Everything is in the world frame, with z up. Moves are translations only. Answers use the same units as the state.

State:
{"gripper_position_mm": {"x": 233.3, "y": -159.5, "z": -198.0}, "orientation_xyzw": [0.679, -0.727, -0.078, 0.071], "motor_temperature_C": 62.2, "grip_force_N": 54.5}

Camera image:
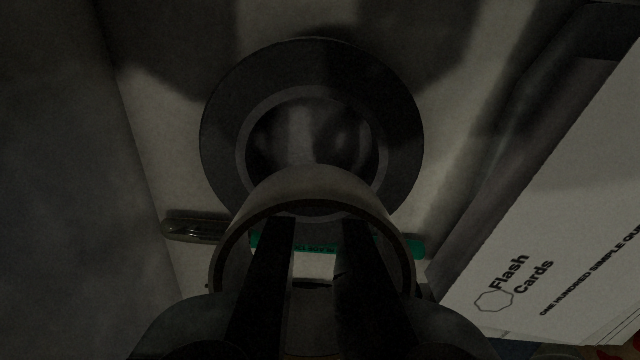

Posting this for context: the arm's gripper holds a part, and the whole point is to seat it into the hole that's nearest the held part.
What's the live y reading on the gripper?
-159.5
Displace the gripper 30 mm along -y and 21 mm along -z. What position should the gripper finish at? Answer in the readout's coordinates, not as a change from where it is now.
{"x": 233.3, "y": -189.5, "z": -219.0}
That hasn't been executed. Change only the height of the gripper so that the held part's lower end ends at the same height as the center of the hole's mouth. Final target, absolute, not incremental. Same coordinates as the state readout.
{"x": 233.3, "y": -159.5, "z": -224.1}
